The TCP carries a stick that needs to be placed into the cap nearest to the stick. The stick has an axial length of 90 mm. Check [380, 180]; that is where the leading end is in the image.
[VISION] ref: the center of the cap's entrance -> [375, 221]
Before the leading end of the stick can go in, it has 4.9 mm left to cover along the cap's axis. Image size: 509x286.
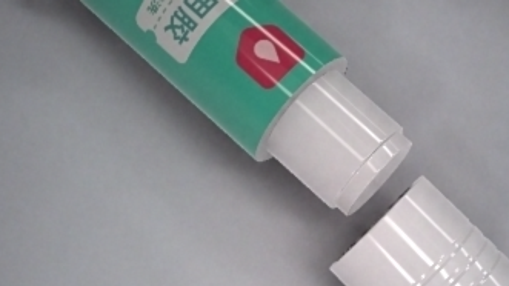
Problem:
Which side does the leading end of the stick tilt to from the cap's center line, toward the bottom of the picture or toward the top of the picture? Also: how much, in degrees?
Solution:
Up, 3°

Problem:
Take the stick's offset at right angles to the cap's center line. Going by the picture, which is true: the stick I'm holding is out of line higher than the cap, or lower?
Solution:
higher

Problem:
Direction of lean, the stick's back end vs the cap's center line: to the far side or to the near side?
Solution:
Far side

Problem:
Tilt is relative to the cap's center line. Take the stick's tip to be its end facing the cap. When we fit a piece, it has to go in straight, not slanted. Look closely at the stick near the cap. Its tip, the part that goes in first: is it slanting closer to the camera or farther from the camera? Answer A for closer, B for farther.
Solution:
A
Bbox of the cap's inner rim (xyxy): [337, 183, 414, 260]
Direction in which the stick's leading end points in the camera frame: [0.74, 0.67, -0.11]
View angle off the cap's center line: 89°
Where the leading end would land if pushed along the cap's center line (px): [399, 199]
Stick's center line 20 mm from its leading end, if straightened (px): [301, 102]
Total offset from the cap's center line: 9.2 mm
